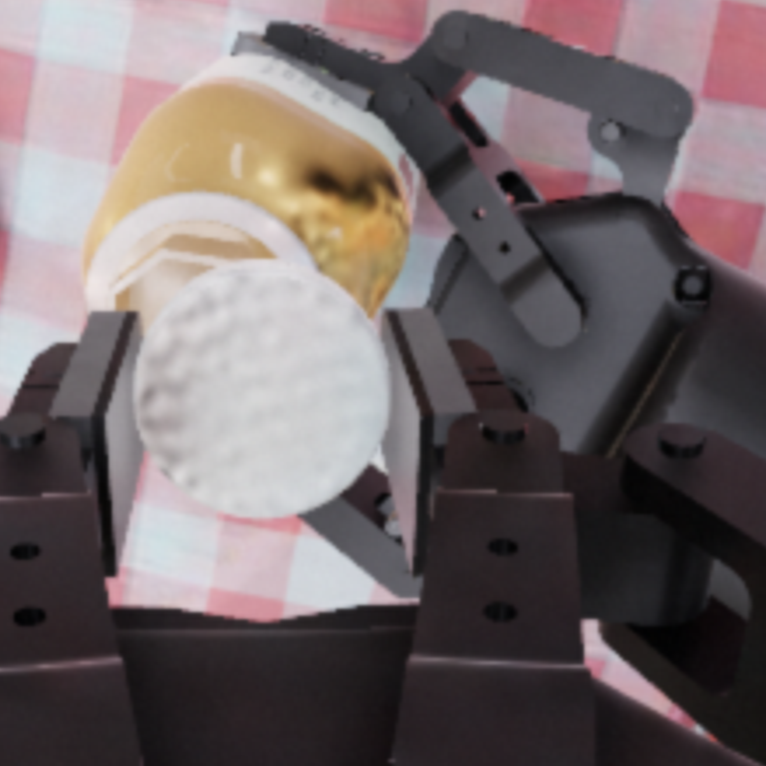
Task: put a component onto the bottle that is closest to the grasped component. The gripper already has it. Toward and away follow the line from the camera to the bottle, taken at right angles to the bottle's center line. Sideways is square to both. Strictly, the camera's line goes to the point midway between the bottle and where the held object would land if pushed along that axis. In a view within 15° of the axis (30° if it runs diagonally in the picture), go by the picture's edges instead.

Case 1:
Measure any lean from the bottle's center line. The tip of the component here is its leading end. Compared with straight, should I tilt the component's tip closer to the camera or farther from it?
Closer to the camera.
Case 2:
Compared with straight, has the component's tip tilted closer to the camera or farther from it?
Farther from the camera.
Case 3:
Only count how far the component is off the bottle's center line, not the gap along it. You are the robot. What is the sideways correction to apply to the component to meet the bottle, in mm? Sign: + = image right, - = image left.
-12.7 mm
